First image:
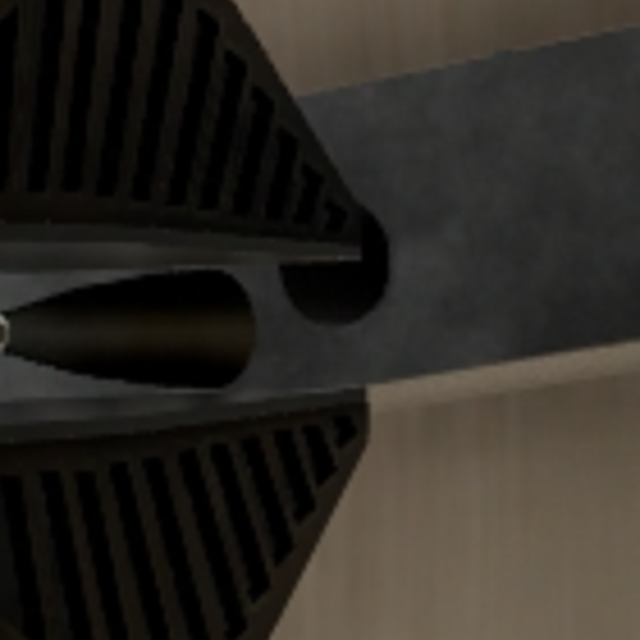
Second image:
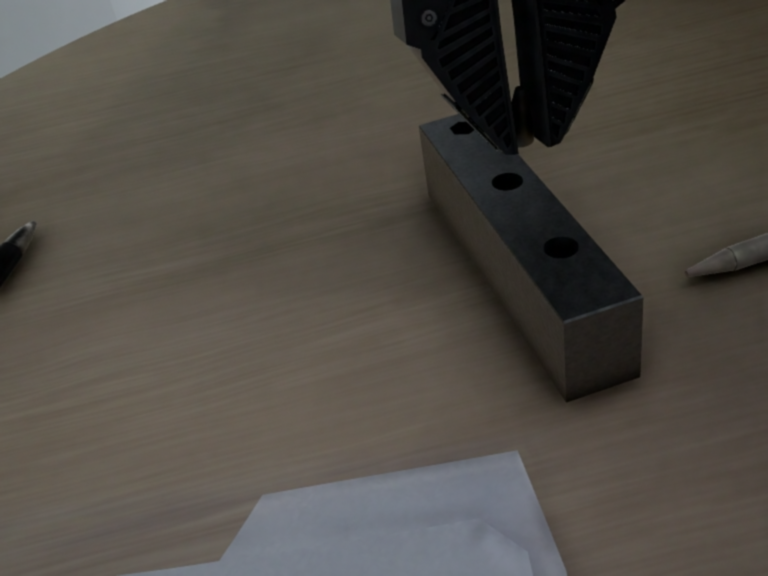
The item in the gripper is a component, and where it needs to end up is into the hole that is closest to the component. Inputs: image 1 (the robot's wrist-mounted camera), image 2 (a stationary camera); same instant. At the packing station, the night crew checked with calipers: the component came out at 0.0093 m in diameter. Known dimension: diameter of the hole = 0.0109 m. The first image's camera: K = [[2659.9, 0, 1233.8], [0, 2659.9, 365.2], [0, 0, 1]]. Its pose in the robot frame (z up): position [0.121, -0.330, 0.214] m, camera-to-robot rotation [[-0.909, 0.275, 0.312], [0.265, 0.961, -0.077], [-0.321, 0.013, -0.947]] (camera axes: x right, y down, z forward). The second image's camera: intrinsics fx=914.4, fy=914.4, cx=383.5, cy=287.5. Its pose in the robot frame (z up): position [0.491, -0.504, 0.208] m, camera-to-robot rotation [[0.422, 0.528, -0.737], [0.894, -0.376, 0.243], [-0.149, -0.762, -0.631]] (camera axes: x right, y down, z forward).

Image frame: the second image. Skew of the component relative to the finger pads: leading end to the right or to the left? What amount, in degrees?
0.5 degrees right

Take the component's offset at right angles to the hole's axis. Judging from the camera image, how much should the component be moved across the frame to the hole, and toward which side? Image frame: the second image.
5.4 mm toward the left

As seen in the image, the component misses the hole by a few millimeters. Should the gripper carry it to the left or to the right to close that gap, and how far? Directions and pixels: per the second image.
To the left, 5.4 mm

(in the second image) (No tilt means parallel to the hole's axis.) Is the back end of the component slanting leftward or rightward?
It slants rightward.

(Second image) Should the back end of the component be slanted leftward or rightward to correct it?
It should be slanted leftward.

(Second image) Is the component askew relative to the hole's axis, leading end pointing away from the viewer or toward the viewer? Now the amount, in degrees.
4.5 degrees away

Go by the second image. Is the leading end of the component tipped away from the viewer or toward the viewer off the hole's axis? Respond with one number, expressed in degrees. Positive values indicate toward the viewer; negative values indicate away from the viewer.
-4.5

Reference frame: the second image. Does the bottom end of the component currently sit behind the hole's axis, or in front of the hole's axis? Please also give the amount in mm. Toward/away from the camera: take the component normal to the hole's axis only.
1.6 mm behind

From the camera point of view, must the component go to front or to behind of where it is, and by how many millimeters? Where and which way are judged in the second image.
To front, 1.6 mm

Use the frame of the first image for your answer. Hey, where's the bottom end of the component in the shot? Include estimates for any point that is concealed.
(210, 329)

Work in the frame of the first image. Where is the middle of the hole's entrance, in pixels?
(334, 261)

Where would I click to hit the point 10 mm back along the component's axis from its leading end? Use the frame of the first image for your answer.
(108, 331)

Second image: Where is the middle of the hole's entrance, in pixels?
(507, 181)

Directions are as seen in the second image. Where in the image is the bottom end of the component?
(520, 139)

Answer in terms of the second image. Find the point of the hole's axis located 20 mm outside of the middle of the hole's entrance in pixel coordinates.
(503, 131)

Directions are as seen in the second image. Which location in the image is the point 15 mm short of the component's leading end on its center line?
(519, 101)

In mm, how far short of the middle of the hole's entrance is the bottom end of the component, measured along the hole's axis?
15.4 mm

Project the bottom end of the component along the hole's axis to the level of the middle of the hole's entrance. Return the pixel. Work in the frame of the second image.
(522, 177)

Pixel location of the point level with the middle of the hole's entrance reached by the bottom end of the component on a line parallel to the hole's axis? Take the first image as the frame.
(338, 329)
